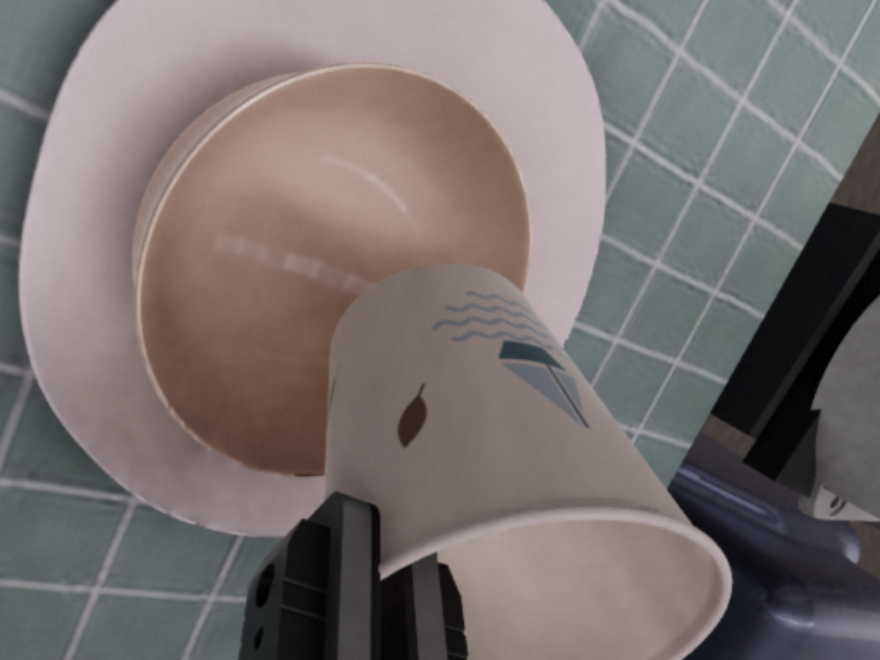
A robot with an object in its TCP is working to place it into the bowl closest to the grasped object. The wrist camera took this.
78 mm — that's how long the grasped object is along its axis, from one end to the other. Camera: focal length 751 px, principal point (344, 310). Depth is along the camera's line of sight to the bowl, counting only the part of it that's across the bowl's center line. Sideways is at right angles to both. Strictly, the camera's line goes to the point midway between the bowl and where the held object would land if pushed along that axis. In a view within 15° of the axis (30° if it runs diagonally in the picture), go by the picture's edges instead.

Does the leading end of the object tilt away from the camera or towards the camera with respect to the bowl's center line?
away
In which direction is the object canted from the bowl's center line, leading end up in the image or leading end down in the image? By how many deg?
up, 24 degrees
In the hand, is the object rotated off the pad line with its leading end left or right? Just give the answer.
left
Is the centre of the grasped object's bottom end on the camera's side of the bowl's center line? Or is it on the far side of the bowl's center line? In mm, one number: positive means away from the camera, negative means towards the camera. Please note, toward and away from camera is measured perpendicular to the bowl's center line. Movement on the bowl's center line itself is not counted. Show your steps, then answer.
Leading end at (430, 341), bowl at (356, 289)
Gap along the axis ≈ 23.1 mm
Pushed straight in, it lands at (387, 308)
Its miss has a component of 36.8 px away from the camera
Scale that way ≈ 3.01 px/mm
Offset = 36.8 / 3.01 = 12.2 mm
So: +12.2
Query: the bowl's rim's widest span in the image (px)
428 px
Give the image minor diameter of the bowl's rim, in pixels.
358 px
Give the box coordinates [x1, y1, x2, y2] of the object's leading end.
[330, 259, 529, 411]
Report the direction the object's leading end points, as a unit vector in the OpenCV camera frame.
[-0.11, -0.63, 0.77]
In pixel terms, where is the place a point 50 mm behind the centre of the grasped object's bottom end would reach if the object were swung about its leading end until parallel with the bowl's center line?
(562, 441)
